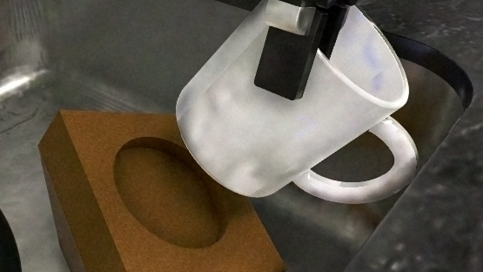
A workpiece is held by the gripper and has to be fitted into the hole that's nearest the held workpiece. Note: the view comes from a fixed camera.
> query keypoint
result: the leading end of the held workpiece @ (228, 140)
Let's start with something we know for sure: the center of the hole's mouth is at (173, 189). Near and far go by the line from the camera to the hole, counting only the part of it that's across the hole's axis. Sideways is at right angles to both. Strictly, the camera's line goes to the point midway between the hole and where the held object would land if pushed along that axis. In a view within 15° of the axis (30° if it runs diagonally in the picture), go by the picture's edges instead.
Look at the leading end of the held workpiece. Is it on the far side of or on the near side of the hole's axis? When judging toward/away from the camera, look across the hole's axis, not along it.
far side

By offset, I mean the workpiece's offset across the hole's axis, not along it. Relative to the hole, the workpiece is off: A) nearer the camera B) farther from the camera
B

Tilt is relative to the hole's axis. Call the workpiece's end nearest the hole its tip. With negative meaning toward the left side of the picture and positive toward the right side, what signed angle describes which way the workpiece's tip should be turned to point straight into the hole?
+5°

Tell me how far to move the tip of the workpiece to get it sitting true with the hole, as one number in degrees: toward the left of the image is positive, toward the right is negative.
-5°

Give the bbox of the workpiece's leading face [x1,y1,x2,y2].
[175, 88, 277, 197]

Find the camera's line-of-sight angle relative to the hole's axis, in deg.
50°

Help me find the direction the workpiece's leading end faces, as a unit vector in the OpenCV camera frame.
[-0.57, 0.51, 0.65]

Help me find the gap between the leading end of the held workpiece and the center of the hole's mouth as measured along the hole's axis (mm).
38 mm

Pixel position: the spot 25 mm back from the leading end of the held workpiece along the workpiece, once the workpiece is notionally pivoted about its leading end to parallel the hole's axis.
(255, 111)

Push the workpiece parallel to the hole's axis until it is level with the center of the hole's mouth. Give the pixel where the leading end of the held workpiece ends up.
(192, 179)

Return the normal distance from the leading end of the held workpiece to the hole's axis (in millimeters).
20 mm
